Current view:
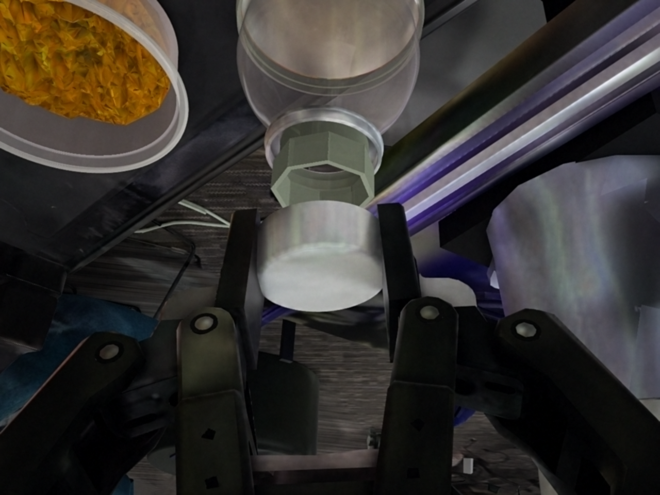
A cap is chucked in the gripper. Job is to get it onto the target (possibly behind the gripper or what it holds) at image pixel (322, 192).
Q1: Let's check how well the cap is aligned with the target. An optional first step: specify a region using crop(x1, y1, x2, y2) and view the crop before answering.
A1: crop(210, 100, 420, 310)
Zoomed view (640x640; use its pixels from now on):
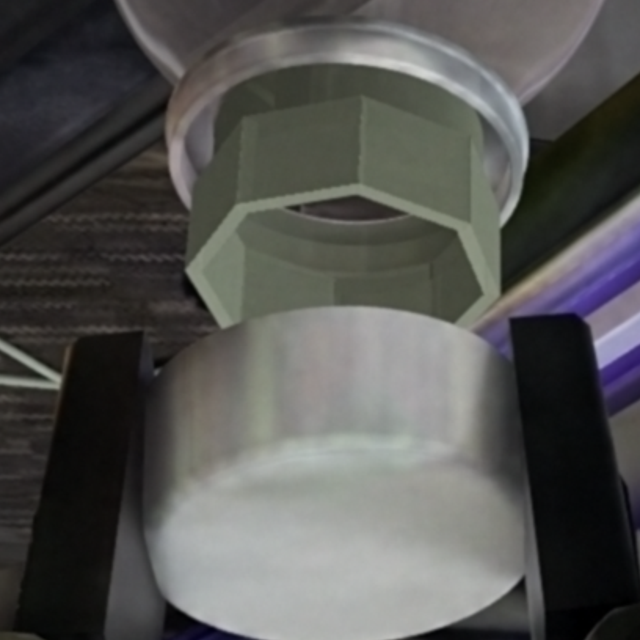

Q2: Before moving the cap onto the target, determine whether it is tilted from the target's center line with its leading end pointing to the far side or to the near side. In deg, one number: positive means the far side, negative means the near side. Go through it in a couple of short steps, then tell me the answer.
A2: Leading end at (334,421)
10 mm back along its center line: (340,520)
If it were straight, that would be at (329,521)
The difference has a component of 0.9 px to the near side
At about 5.79 px/mm, that's 0.9 / 5.79 = 0.2 mm
Its back end leans asin(0.2 / 10) = 1° that way, so its leading end points to the far side
Answer: 1

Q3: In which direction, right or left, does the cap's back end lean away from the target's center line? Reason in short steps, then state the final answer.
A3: Leading end at (334,421)
10 mm back along its center line: (340,520)
If it were straight, that would be at (329,521)
The difference has a component of 10.3 px right
At about 11.76 px/mm, that's 10.3 / 11.76 = 0.9 mm
Its back end leans asin(0.9 / 10) = 5° that way, so its leading end points left
Answer: right

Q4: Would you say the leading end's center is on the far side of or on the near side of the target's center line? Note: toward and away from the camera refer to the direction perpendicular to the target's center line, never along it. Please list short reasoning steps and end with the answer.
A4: Leading end at (334,421), target at (343,283)
Gap along the axis ≈ 16.1 mm
Pushed straight on, it lands at (342,273)
Its miss has a component of 9.9 px to the near side
Scale that way ≈ 6.46 px/mm
Offset = 9.9 / 6.46 = 1.5 mm
Answer: near side
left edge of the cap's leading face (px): (136,426)
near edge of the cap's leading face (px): (340,303)
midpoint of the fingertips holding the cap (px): (337,407)
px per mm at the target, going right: 10.8
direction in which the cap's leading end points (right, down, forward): [-0.05, -0.85, 0.53]
